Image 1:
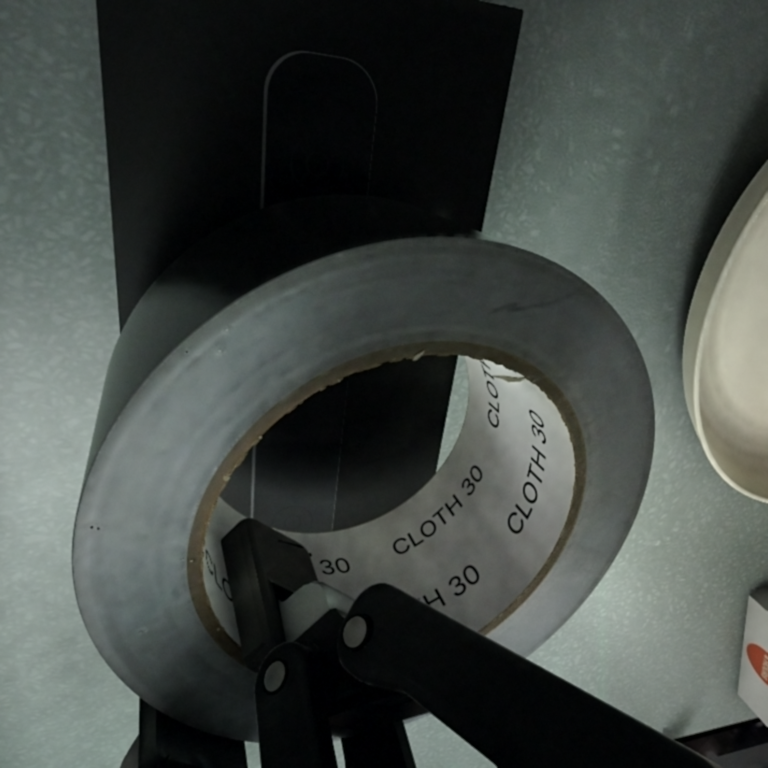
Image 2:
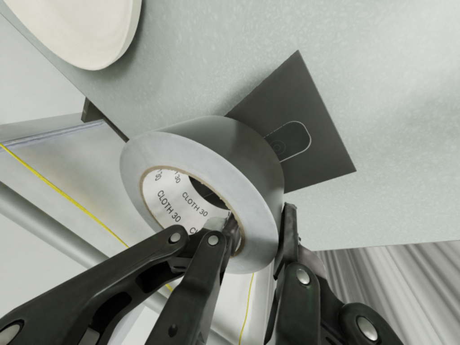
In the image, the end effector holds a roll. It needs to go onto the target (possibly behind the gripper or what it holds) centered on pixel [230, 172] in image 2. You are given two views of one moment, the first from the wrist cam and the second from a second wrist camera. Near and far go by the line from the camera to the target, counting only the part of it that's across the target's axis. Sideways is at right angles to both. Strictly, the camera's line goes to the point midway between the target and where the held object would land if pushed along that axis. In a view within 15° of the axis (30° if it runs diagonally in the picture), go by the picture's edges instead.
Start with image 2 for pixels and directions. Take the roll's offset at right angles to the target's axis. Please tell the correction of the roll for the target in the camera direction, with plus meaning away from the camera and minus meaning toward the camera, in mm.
+6.0 mm

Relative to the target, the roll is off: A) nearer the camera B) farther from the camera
A

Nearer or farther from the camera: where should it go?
farther

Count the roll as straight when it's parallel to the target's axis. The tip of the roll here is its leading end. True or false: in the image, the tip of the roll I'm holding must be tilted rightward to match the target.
False

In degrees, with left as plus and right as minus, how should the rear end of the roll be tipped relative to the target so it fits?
-3.8°

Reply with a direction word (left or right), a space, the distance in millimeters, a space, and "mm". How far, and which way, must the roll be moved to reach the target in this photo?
right 5.0 mm

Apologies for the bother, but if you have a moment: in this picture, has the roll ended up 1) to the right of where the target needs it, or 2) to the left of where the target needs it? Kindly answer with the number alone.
2
